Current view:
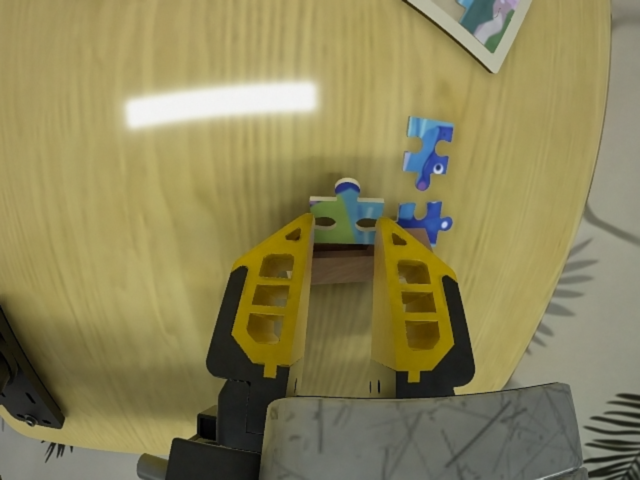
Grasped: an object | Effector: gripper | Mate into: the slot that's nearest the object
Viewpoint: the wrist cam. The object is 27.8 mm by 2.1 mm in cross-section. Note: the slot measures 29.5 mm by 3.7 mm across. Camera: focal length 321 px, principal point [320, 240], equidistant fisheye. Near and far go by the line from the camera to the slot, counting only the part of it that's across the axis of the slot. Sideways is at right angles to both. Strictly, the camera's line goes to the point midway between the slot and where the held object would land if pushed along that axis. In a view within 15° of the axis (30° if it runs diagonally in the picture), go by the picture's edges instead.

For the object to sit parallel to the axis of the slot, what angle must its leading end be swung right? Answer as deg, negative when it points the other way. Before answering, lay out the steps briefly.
Leading end at [344, 241]
30 mm back along its center line: [347, 198]
If it were straight, that would be at [364, 200]
The difference has a component of 16.5 px left
At about 2.7 px/mm, that's 16.5 / 2.7 = 6.1 mm
Its back end leans asin(6.1 / 30) = 12° that way, so its leading end points right
=> -12
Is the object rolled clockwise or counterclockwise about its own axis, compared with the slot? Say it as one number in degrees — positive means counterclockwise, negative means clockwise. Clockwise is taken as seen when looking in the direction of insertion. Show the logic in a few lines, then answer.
Across its leading end, its midline runs from [313, 240] to [375, 242]
Matched to the slot, that would run from [314, 245] to [375, 237]
So it's rolled about 11° clockwise
=> -11
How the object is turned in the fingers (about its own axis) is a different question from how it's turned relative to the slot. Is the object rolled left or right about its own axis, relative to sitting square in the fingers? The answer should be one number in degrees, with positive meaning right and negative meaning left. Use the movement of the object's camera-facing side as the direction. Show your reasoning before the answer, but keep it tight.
Across its leading end, its midline runs from [313, 240] to [375, 242]
Square in the fingers, that would run from [313, 240] to [375, 242]
So it's rolled about 0°
=> 0
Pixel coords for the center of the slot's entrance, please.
[341, 247]
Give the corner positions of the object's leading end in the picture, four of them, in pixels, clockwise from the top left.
[313, 238], [375, 240], [376, 244], [313, 242]
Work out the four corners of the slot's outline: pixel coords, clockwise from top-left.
[309, 244], [370, 242], [372, 249], [310, 251]
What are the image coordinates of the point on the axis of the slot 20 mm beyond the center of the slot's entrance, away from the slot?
[352, 222]
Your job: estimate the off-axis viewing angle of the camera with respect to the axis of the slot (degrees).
33
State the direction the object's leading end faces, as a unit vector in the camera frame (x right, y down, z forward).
[0.04, 0.54, 0.84]
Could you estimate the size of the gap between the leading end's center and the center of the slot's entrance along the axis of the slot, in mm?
4.8
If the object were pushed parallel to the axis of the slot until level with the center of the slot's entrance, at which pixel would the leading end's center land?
[342, 246]
